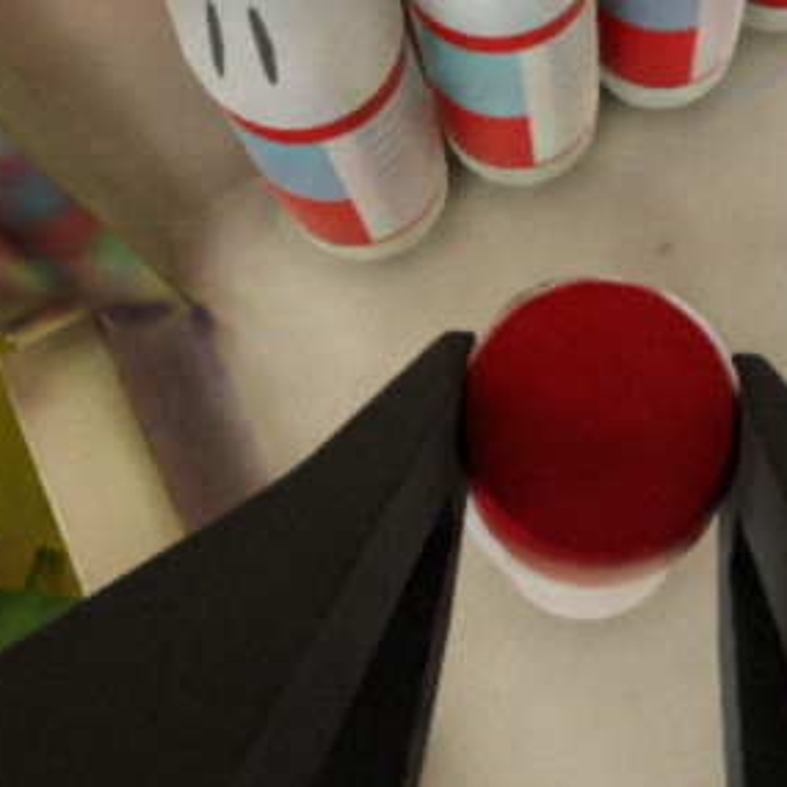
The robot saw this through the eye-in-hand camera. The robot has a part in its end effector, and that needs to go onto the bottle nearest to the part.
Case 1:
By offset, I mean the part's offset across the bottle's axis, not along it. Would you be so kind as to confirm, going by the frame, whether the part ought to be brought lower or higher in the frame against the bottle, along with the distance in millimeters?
Higher, 12.7 mm
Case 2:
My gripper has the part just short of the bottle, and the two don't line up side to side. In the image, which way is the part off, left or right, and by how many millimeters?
Right, 3.1 mm
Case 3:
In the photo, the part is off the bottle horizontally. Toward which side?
The right side
